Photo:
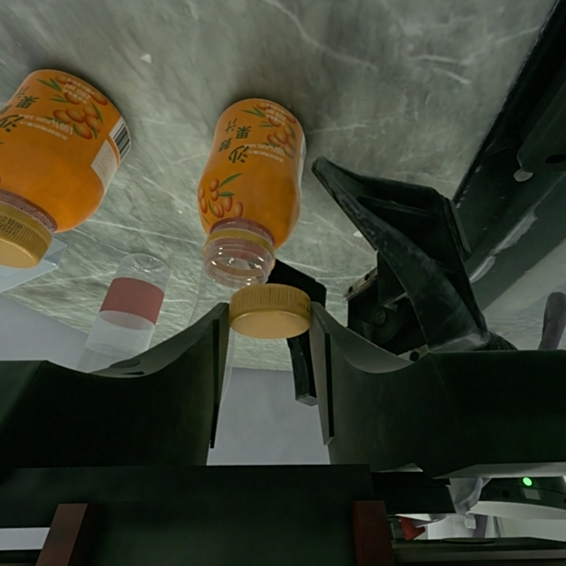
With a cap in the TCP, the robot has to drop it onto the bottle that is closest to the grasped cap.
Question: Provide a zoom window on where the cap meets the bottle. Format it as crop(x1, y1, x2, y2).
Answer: crop(140, 160, 400, 420)
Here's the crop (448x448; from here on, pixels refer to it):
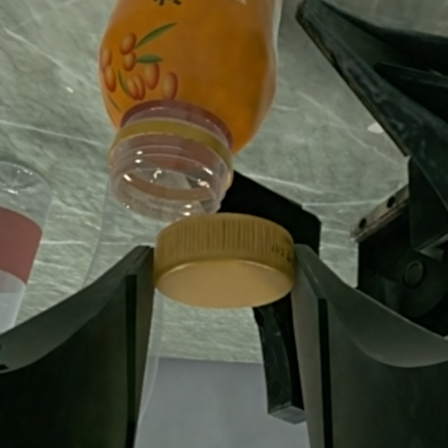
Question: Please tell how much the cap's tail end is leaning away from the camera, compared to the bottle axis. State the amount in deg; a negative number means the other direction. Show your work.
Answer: If it were straight, the cap would be seen about 66° from end-on
It's seen about 65° from end-on
Its tail end leans 66 - 65 = 1° toward the camera, so its leading end points away from the camera
=> -1
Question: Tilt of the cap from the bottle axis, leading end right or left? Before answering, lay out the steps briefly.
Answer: Leading end at (224, 246)
10 mm back along its center line: (224, 278)
If it were straight, that would be at (220, 278)
The difference has a component of 3.3 px right
At about 3.51 px/mm, that's 3.3 / 3.51 = 0.9 mm
Its tail end leans asin(0.9 / 10) = 5° that way, so its leading end points left
=> left
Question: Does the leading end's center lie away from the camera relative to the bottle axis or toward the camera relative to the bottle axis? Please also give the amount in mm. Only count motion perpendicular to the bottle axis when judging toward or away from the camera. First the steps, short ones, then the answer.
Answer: Leading end at (224, 246), bottle at (165, 198)
Gap along the axis ≈ 16.1 mm
Pushed straight on, it lands at (229, 199)
Its miss has a component of 8.8 px toward the camera
Scale that way ≈ 1.57 px/mm
Offset = 8.8 / 1.57 = 5.6 mm
=> toward, 5.6 mm
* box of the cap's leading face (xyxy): [154, 213, 293, 272]
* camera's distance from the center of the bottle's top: 15.7 cm
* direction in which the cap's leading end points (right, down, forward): [-0.01, -0.87, 0.49]
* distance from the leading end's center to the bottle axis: 20.6 mm
